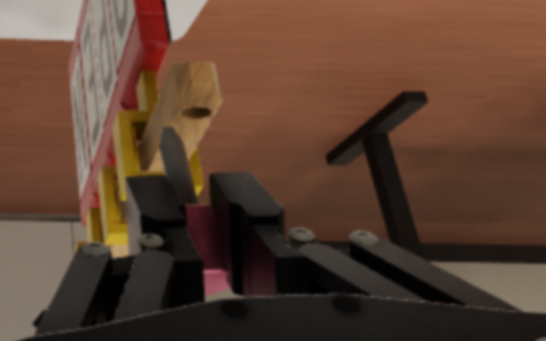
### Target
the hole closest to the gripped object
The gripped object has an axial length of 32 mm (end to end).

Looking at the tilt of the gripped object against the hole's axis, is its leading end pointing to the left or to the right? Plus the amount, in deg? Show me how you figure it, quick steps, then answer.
Leading end at (167, 127)
20 mm back along its center line: (188, 221)
If it were straight, that would be at (182, 226)
The difference has a component of 7.2 px to the right
At about 5.03 px/mm, that's 7.2 / 5.03 = 1.4 mm
Its back end leans asin(1.4 / 20) = 4° that way, so its leading end points to the left
So: Left, 4 degrees

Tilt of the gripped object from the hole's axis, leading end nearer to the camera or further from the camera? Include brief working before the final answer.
Leading end at (167, 127)
20 mm back along its center line: (188, 221)
If it were straight, that would be at (182, 226)
The difference has a component of 3.3 px nearer to the camera
At about 1.26 px/mm, that's 3.3 / 1.26 = 2.6 mm
Its back end leans asin(2.6 / 20) = 7° that way, so its leading end points further from the camera
So: Further
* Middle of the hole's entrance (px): (195, 112)
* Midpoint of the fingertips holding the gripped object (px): (187, 212)
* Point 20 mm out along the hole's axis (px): (212, 210)
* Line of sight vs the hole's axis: 71 degrees
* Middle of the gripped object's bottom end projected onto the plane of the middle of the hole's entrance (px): (166, 117)
